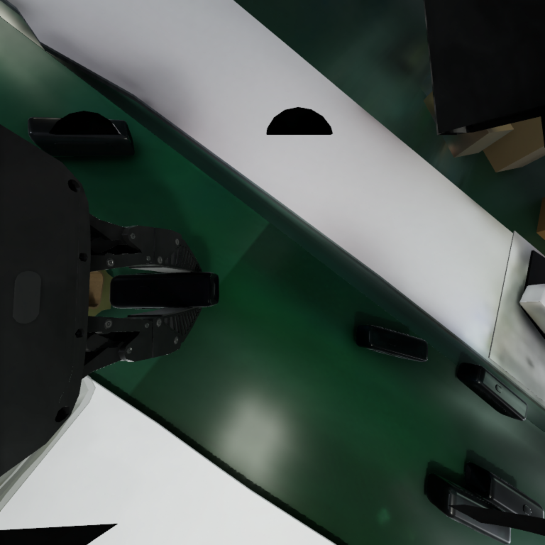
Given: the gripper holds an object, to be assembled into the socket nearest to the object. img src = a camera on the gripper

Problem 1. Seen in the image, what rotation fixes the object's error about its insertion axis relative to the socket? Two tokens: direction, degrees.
clockwise 10
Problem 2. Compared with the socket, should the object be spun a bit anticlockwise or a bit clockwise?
clockwise
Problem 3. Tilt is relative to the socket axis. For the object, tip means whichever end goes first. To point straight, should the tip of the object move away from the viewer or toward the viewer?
toward
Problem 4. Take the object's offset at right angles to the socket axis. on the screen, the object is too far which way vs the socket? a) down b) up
a
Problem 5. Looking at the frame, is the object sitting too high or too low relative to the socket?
Too low
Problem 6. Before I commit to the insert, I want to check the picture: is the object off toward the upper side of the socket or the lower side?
It's off toward the lower side in the picture.
